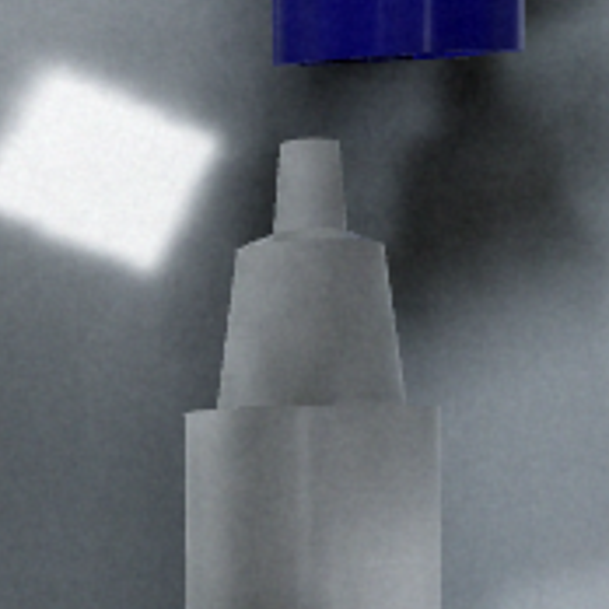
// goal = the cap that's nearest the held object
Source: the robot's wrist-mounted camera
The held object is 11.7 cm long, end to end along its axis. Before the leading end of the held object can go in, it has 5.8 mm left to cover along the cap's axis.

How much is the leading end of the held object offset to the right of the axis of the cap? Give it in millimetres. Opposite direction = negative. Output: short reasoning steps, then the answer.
Leading end at [309, 143], cap at [396, 57]
Gap along the axis ≈ 5.8 mm
Pushed straight in, it lands at [308, 56]
Its miss has a component of 88.3 px to the left
Scale that way ≈ 14.26 px/mm
Offset = 88.3 / 14.26 = 6.2 mm
=> -6.2

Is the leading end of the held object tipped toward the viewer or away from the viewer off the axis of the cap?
away
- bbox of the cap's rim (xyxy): [295, 50, 499, 64]
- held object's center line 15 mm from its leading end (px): [310, 361]
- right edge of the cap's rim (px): [500, 51]
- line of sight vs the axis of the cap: 88 degrees
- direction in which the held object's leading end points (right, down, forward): [-0.01, -1.00, -0.06]
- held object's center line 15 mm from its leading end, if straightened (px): [312, 361]
